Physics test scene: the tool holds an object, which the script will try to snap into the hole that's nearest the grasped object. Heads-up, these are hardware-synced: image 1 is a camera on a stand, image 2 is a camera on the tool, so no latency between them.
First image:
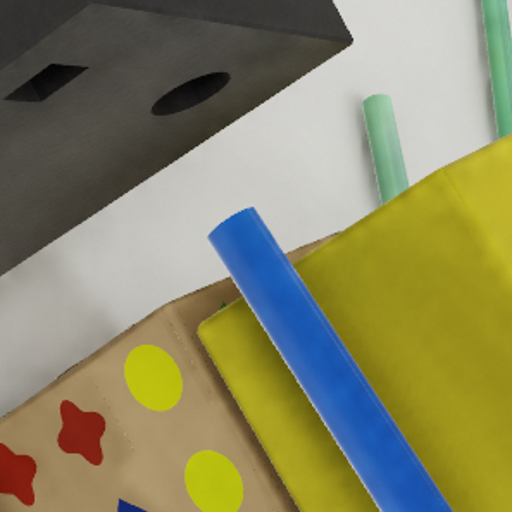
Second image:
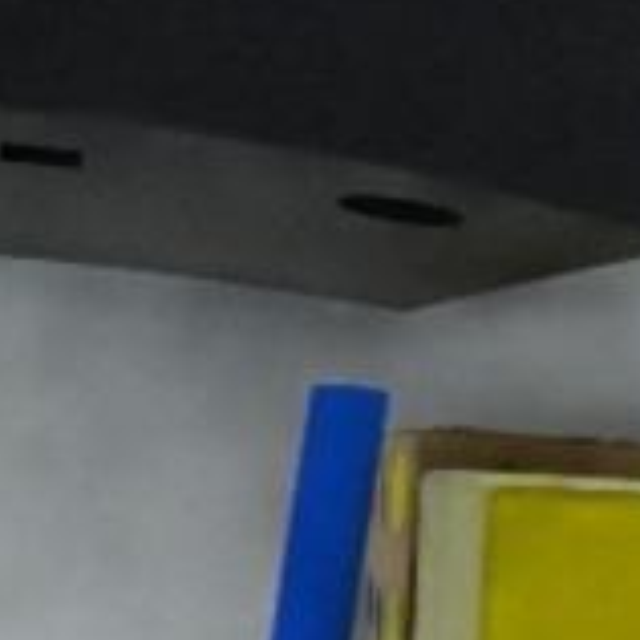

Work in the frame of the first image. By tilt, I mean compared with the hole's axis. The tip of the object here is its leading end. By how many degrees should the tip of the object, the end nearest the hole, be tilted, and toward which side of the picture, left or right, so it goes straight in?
6° to the right

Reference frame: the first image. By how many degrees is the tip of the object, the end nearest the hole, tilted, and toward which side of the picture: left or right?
6° to the left

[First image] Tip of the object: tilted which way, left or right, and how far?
6° to the left

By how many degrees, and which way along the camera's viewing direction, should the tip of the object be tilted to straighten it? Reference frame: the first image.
5° toward the camera

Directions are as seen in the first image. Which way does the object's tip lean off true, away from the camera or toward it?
Away

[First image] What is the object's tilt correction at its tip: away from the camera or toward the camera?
The tip needs 5° toward the camera.

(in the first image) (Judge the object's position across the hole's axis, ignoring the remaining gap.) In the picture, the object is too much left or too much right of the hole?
Too much left

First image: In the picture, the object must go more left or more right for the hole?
More right
